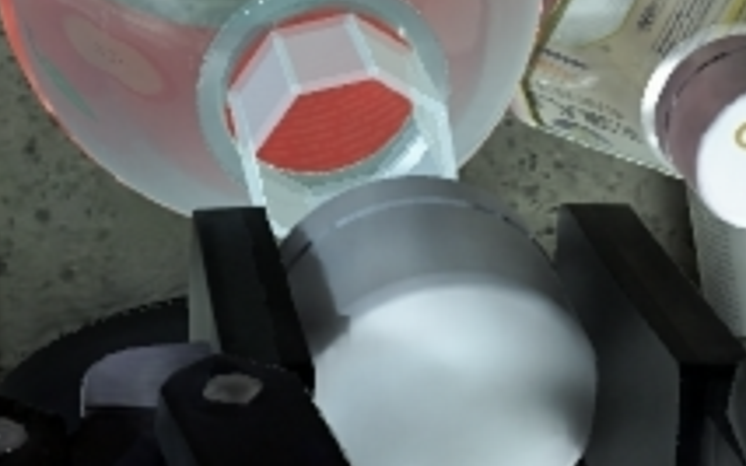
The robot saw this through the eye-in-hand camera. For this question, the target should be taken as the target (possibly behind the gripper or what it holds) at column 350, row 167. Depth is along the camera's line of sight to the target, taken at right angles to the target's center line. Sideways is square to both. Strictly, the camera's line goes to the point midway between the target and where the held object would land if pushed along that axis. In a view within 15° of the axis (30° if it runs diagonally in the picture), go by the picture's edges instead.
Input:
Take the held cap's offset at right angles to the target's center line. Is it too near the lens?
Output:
No
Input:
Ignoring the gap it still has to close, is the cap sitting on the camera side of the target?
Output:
No
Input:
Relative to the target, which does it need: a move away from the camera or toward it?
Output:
toward
